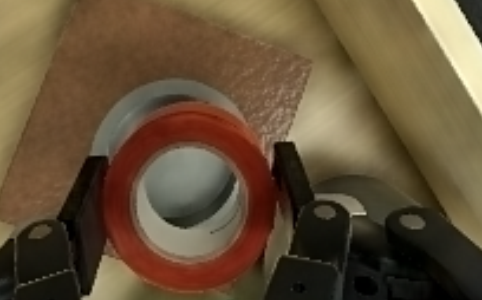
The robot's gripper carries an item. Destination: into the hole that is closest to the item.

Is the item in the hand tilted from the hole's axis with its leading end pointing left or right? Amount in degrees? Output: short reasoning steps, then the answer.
Leading end at (191, 180)
10 mm back along its center line: (190, 191)
If it were straight, that would be at (194, 191)
The difference has a component of 3.8 px left
At about 3.14 px/mm, that's 3.8 / 3.14 = 1.2 mm
Its tail end leans asin(1.2 / 10) = 7° that way, so its leading end points right
=> Right, 7 degrees
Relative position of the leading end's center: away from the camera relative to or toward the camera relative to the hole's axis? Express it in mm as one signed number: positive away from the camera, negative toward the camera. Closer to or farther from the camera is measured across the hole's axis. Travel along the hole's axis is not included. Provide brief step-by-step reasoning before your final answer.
Leading end at (191, 180), hole at (173, 162)
Gap along the axis ≈ 31.4 mm
Pushed straight in, it lands at (184, 152)
Its miss has a component of 6.7 px toward the camera
Scale that way ≈ 2.47 px/mm
Offset = 6.7 / 2.47 = 2.7 mm
=> -2.7
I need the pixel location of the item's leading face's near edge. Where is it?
(176, 103)
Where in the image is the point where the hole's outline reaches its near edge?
(160, 95)
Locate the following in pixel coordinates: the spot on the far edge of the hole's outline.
(187, 228)
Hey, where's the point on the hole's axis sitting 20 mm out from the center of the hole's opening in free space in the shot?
(176, 180)
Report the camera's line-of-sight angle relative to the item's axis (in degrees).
18 degrees
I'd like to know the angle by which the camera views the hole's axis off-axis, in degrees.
18 degrees
